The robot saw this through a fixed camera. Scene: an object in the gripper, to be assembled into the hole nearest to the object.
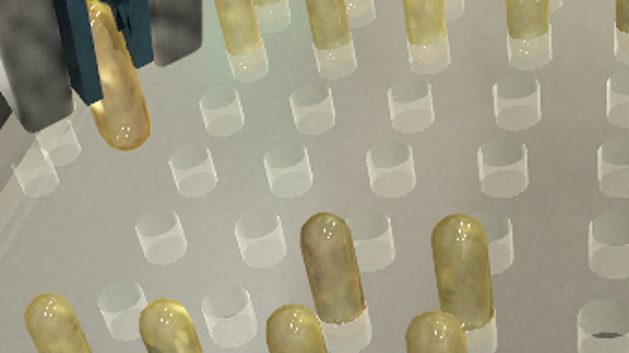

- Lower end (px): (132, 144)
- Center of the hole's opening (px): (225, 301)
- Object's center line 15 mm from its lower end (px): (94, 39)
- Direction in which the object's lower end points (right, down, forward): [0.26, 0.64, 0.72]
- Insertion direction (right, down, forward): [0.28, 0.70, 0.65]
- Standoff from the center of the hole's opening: 26.3 mm
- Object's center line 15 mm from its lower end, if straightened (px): (93, 33)
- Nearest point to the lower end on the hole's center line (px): (173, 138)
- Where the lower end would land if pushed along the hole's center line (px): (187, 305)
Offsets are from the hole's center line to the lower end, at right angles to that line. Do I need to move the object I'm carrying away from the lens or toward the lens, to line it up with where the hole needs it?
I need to move it toward the lens.
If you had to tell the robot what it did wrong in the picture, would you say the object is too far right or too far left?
I'd say it's too far left.
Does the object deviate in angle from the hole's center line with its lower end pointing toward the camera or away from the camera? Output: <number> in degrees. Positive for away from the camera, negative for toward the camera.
5
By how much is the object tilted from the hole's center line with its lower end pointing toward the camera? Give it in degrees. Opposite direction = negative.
-5
